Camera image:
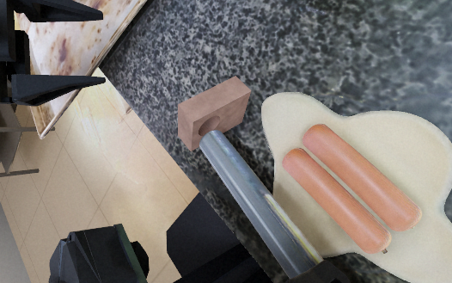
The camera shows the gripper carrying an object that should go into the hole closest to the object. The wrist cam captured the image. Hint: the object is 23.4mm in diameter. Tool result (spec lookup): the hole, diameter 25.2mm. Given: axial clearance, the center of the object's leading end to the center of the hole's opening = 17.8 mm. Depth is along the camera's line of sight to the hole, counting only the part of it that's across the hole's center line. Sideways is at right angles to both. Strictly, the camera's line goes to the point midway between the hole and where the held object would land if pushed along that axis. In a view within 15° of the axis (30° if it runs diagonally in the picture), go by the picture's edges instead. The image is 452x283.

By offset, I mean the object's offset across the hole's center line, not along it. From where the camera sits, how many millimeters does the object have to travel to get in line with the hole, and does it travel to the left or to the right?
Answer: 7 mm, to the right
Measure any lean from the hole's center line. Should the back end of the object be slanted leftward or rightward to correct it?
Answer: It should be slanted rightward.
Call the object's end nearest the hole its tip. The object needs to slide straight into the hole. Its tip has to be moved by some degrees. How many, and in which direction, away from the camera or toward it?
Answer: 13.9 degrees, toward the camera.
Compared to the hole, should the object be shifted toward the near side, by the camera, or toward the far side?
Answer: Toward the far side, 13 mm.
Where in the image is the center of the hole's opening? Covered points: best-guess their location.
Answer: (209, 125)
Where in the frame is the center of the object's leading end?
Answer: (210, 140)
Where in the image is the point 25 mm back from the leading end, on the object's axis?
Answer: (225, 159)
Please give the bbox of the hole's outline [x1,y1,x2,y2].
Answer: [198, 115, 220, 135]
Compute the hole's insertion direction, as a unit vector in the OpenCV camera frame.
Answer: [-0.56, -0.69, 0.45]
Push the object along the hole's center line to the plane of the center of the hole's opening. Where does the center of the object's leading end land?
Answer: (199, 126)
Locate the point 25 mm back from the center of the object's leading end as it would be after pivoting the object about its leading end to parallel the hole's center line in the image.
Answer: (228, 161)
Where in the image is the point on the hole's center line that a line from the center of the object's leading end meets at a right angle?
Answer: (221, 139)
